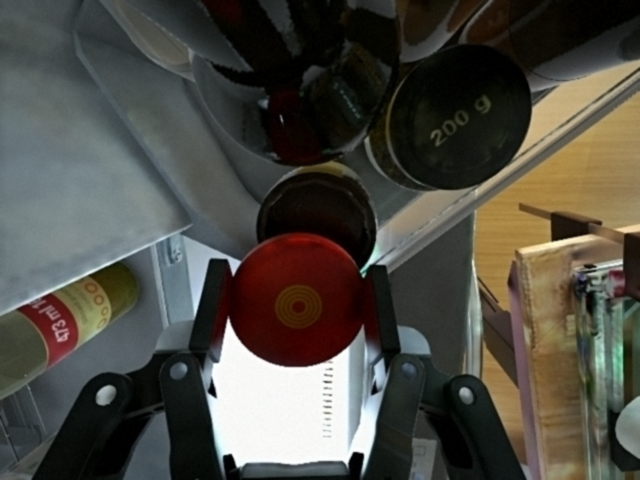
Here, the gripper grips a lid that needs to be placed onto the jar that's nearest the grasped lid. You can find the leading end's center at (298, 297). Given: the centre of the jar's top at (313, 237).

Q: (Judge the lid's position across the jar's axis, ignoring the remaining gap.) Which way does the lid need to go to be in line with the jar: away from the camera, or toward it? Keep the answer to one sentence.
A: It needs to go toward the camera.
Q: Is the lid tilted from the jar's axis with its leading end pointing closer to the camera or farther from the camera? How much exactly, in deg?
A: 7° farther
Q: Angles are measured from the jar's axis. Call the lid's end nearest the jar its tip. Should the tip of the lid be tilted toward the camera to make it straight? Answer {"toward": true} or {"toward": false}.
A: {"toward": true}
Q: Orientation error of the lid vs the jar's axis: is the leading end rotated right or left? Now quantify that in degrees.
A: 8° left
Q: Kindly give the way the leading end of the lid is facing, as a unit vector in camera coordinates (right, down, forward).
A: [-0.08, -0.21, 0.97]
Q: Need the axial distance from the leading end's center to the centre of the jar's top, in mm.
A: 14
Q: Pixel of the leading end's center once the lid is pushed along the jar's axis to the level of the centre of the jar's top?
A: (302, 285)
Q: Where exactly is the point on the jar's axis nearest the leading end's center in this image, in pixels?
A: (310, 245)
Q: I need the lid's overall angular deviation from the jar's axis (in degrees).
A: 11
